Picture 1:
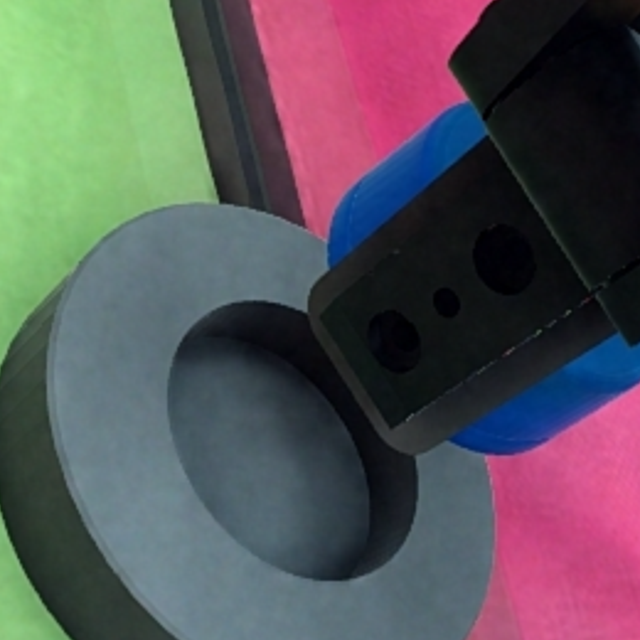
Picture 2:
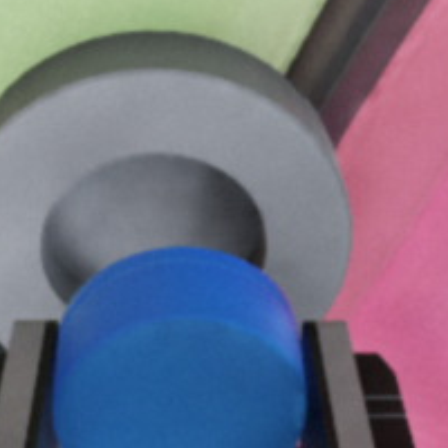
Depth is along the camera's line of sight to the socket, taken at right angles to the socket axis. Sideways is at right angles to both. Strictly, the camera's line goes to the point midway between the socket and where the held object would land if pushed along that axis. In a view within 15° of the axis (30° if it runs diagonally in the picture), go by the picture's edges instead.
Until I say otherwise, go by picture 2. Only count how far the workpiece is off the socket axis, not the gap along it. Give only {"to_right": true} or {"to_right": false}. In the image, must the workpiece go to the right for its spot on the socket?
{"to_right": false}

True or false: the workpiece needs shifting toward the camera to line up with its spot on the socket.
False

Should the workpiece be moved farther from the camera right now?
Yes

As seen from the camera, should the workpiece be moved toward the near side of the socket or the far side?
far
